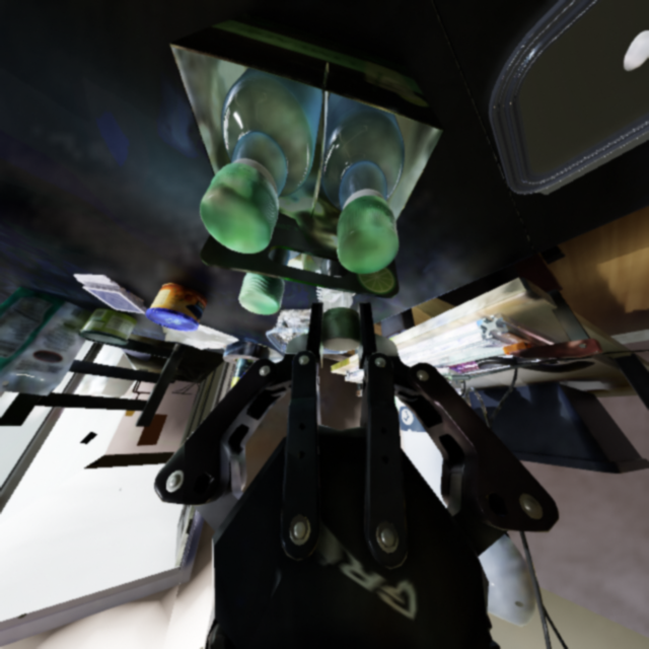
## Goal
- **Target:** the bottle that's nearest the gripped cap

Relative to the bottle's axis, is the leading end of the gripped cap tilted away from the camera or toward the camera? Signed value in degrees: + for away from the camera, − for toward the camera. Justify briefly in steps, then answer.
If it were straight, the gripped cap would be seen about 60° from end-on
It's seen about 60° from end-on
Its tail end leans 60 - 60 = 0°
Final answer: 0
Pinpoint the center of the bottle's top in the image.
[335, 314]
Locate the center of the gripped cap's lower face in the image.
[340, 317]
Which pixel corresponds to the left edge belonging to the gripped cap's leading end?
[322, 316]
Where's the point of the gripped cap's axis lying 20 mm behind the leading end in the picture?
[340, 345]
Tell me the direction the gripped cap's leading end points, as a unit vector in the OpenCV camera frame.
[0.05, -0.89, 0.46]
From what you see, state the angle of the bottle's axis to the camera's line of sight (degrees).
59°
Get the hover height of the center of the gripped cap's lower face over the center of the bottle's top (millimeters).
3.0 mm
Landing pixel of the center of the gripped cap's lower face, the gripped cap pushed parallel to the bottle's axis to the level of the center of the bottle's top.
[340, 313]
